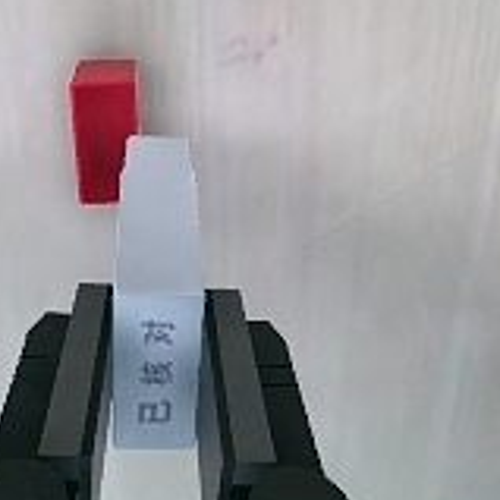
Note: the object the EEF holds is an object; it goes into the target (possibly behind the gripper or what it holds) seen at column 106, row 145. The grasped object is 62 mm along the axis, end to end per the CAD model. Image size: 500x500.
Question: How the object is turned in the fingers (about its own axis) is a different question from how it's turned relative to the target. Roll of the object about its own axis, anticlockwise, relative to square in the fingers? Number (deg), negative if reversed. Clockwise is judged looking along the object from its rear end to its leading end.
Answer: 1.5

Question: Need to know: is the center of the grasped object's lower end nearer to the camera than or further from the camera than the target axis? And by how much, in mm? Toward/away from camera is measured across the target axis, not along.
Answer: 7.3 mm further

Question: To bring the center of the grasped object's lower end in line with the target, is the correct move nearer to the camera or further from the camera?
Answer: nearer

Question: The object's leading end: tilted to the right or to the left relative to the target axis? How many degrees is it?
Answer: 0.6 deg right

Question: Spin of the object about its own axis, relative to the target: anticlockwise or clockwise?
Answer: clockwise

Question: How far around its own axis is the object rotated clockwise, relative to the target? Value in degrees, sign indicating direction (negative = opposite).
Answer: 3.3

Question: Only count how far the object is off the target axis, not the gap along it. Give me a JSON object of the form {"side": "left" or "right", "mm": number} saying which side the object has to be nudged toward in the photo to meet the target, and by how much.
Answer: {"side": "left", "mm": 14.0}

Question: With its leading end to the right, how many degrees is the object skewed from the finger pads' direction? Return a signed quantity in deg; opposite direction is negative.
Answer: -0.8

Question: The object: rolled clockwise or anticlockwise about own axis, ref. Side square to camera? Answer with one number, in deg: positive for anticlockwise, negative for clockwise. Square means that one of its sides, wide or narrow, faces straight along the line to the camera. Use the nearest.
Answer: -1.5
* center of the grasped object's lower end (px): (155, 197)
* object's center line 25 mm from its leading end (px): (155, 252)
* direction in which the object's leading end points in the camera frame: [-0.03, -0.39, 0.92]
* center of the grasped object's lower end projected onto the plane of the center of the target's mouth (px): (155, 172)
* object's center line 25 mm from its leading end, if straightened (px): (156, 251)
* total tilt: 0.6 deg
